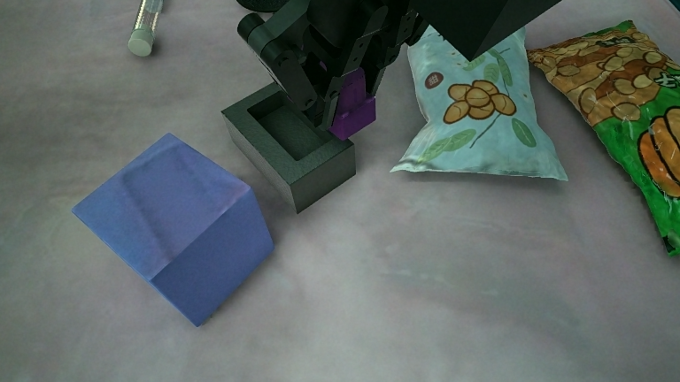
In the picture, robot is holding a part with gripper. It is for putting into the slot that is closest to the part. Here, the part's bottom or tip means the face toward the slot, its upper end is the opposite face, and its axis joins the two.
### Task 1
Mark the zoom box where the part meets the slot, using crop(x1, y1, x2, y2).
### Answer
crop(200, 0, 490, 290)
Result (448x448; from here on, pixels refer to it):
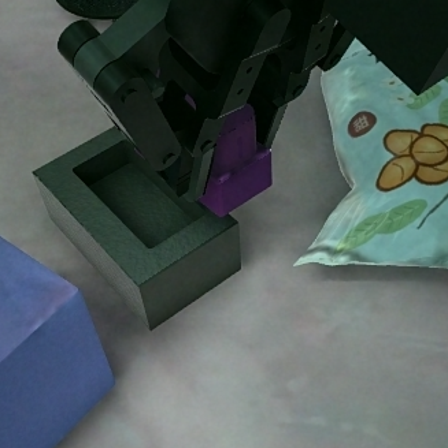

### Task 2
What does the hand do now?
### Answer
Swing the part's upper end 5 deg towards the camera, pivoting on its bottom. Shift the part 30.4 mm left and 1.9 mm towards the camera. Then guide it straight in.

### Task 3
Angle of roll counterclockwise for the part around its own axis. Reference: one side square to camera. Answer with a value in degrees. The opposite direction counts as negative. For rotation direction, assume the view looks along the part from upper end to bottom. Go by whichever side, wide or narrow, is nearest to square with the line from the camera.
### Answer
34

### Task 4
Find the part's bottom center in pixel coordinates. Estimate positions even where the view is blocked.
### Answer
(201, 167)

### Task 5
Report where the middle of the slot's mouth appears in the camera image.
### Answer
(136, 190)

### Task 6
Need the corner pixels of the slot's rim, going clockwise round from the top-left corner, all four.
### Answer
(70, 169), (125, 138), (207, 213), (149, 250)

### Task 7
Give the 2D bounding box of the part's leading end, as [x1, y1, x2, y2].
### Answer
[134, 122, 274, 218]

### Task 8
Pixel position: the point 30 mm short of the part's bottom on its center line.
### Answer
(194, 110)

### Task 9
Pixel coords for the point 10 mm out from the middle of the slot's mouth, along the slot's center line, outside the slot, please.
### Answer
(133, 175)

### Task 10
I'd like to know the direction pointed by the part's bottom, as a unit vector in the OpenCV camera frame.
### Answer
[0.08, 0.64, 0.77]

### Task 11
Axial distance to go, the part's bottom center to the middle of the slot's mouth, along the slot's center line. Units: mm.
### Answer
6.3 mm

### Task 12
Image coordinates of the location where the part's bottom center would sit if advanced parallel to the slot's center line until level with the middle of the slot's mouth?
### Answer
(202, 177)

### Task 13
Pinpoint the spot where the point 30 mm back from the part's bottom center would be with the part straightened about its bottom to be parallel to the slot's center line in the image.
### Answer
(195, 114)
